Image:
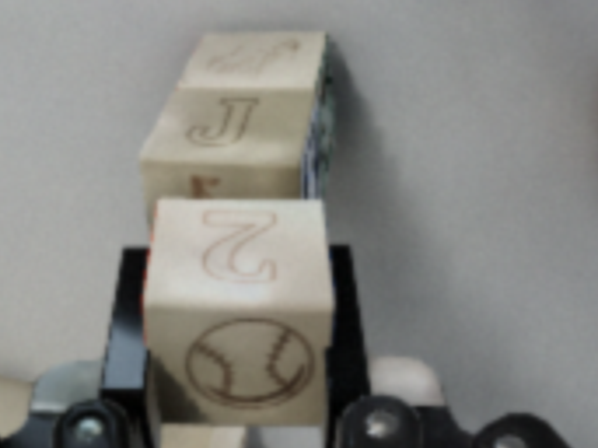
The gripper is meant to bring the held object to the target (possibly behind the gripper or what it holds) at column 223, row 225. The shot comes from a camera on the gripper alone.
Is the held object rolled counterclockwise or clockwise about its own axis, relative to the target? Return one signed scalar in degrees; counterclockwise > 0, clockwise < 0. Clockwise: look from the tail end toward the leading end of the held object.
-4.6
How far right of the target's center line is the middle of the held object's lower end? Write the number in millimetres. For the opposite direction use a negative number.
5.1
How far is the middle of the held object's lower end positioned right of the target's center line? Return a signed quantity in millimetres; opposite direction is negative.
5.1
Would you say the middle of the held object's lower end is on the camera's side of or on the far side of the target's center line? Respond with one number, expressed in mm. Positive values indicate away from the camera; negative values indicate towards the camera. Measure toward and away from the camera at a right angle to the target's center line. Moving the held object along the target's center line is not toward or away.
3.3
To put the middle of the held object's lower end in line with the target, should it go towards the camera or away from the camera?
Towards
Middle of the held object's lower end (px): [239, 260]
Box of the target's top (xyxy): [136, 156, 306, 290]
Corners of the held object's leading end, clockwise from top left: [157, 194], [323, 196], [315, 319], [163, 317]
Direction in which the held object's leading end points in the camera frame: [0.00, -0.38, 0.93]
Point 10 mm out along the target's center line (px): [212, 256]
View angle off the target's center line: 37.0°
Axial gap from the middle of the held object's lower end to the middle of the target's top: 4.7 mm
